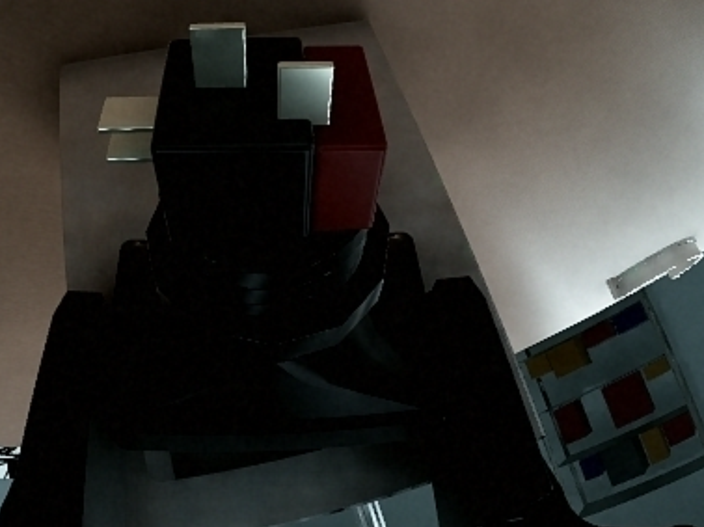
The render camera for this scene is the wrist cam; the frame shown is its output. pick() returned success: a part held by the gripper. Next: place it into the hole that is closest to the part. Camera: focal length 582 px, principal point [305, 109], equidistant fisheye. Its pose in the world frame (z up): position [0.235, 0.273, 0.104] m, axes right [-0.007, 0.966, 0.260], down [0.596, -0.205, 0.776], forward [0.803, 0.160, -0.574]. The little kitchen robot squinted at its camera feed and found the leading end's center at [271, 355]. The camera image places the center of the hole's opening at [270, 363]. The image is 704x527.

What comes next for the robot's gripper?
Tilt the part's tail end 2 degrees to the right and 11 degrees toward the bottom of the picture, pivoting on its leading end. Turn it 11 degrees anticlockwise, as seen from its tail end. Then guide it straight in.
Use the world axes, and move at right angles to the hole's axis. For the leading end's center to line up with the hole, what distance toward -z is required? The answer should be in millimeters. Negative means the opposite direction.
0
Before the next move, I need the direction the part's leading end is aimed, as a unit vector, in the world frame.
[0.98, -0.08, 0.19]
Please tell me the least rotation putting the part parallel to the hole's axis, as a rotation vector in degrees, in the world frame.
[1, 11, 1]
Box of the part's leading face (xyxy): [115, 264, 435, 450]
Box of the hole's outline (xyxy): [119, 249, 432, 483]
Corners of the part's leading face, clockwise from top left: [133, 271], [401, 264], [435, 437], [115, 450]
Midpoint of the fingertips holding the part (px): [269, 308]
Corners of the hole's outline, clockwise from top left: [119, 300], [374, 249], [432, 416], [150, 483]
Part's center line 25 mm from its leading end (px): [269, 279]
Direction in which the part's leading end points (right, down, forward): [-0.04, 0.75, 0.67]
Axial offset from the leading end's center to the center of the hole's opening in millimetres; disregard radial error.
Unclear when looking along the axis: roughly 4 to 16 mm. A look from the side would settle it.
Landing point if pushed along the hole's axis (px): [270, 365]
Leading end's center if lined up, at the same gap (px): [271, 353]
